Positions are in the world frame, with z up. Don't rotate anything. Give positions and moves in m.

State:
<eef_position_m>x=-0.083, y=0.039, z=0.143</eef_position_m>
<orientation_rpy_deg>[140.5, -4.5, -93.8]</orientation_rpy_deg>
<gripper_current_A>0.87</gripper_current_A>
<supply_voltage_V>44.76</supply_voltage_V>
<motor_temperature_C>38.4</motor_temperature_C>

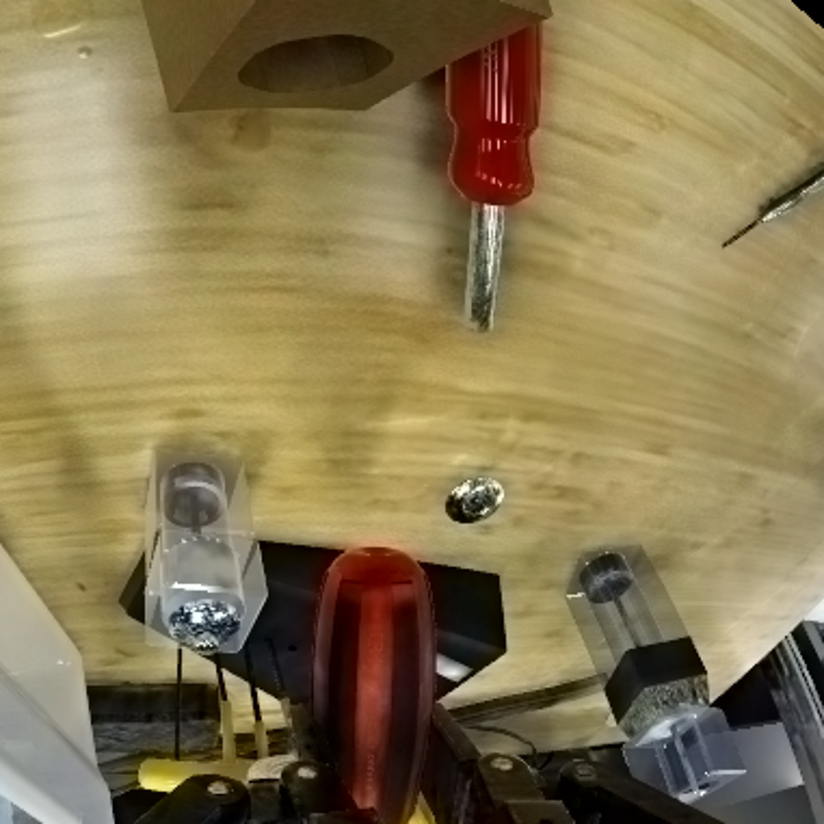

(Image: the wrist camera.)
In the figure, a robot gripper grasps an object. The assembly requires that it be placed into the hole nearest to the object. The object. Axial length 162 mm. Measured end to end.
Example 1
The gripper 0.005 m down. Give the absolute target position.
x=-0.083, y=0.039, z=0.138
